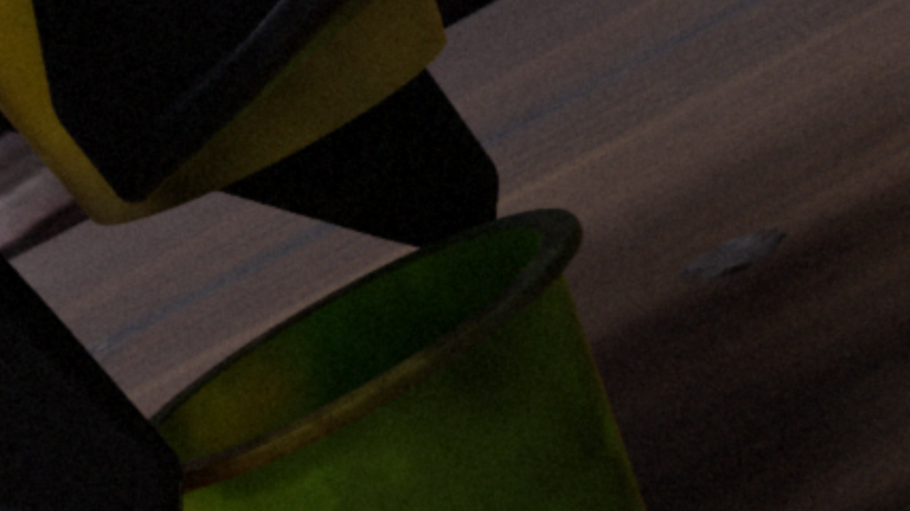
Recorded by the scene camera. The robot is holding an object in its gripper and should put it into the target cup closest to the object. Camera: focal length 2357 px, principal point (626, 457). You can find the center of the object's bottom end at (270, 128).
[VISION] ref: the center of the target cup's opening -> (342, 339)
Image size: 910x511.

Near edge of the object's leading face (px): (288, 156)
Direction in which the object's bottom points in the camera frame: [0.43, 0.84, 0.34]
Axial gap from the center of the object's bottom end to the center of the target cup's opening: 22.3 mm
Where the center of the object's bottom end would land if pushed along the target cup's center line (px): (372, 306)

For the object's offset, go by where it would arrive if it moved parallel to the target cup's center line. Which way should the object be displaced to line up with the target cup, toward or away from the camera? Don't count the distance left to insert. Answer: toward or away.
toward

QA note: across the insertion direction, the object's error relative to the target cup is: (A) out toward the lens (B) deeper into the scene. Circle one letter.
B

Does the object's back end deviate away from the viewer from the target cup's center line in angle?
No

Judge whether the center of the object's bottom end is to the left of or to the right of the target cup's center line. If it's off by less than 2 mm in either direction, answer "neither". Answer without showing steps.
Right

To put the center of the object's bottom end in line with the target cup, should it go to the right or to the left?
Left

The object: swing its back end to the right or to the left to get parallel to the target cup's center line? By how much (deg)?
Left, 1.4 degrees
